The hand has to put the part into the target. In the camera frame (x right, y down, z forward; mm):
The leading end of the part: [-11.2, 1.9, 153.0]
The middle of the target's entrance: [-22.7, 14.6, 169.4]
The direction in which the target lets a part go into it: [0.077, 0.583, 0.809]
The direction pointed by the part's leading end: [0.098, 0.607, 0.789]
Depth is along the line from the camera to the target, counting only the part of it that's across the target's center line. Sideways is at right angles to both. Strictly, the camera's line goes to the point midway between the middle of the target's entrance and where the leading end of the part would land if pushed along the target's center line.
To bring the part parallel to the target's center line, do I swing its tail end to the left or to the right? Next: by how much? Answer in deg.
right, 0.6°
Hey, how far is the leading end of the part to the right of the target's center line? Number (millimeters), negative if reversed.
12.7
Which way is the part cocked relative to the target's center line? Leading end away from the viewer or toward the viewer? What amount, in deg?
toward, 2.1°
